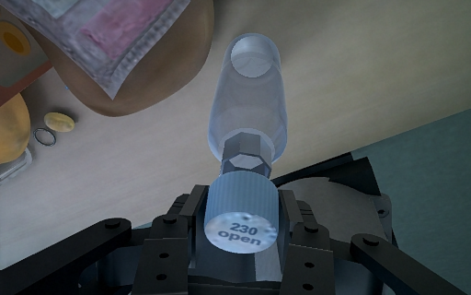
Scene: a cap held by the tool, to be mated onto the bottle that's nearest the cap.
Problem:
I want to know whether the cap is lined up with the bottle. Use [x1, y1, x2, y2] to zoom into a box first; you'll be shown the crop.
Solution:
[160, 100, 320, 260]
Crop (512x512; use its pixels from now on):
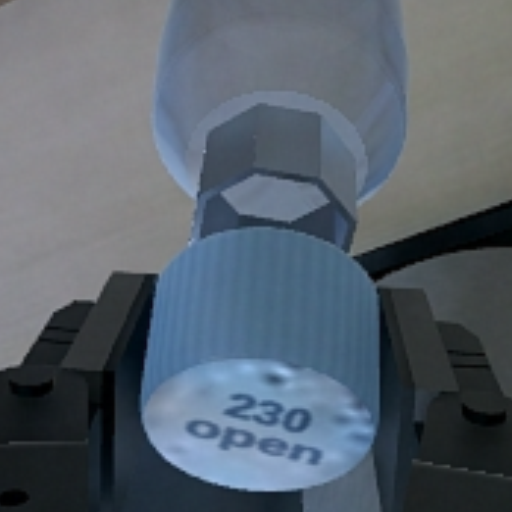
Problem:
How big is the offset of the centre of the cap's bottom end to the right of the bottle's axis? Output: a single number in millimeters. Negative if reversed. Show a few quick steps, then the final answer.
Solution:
Leading end at (266, 303), bottle at (272, 235)
Gap along the axis ≈ 18.1 mm
Pushed straight on, it lands at (271, 225)
Its miss has a component of 1.3 px left
Scale that way ≈ 6.04 px/mm
Offset = 1.3 / 6.04 = 0.2 mm
Answer: -0.2
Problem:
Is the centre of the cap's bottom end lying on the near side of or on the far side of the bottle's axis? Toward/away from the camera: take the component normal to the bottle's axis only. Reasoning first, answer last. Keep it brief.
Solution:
Leading end at (266, 303), bottle at (272, 235)
Gap along the axis ≈ 18.1 mm
Pushed straight on, it lands at (271, 225)
Its miss has a component of 9.1 px to the near side
Scale that way ≈ 4.6 px/mm
Offset = 9.1 / 4.6 = 2.0 mm
Answer: near side
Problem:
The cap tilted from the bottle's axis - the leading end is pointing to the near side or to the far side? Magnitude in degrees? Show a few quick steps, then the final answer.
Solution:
If it were straight, the cap would be seen about 44° from end-on
It's seen about 50° from end-on
Its tail end leans 50 - 44 = 6° to the far side, so its leading end points to the near side
Answer: 6° to the near side
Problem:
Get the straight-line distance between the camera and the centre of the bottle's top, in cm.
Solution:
17.4 cm
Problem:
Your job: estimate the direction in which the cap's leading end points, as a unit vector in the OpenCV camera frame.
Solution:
[0.07, -0.66, 0.75]
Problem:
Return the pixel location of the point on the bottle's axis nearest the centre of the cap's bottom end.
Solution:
(267, 312)
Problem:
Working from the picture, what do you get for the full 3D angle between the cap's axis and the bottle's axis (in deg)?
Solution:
6
